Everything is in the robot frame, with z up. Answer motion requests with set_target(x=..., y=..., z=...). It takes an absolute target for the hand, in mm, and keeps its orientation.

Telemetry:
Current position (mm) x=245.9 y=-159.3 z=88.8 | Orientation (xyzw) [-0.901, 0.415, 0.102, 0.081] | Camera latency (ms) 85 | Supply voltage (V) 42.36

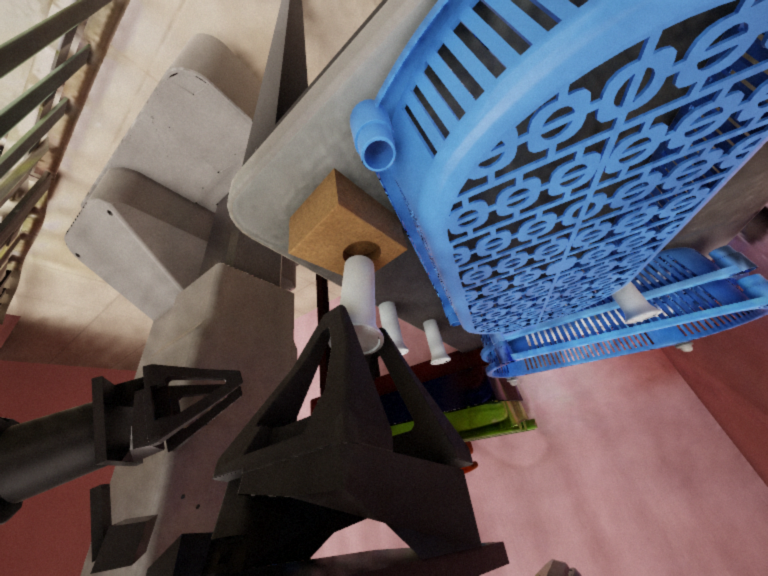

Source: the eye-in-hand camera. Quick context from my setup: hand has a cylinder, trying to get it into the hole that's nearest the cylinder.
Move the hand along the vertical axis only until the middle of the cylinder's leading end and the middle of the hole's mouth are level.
set_target(x=245.9, y=-159.3, z=84.1)
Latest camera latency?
85 ms
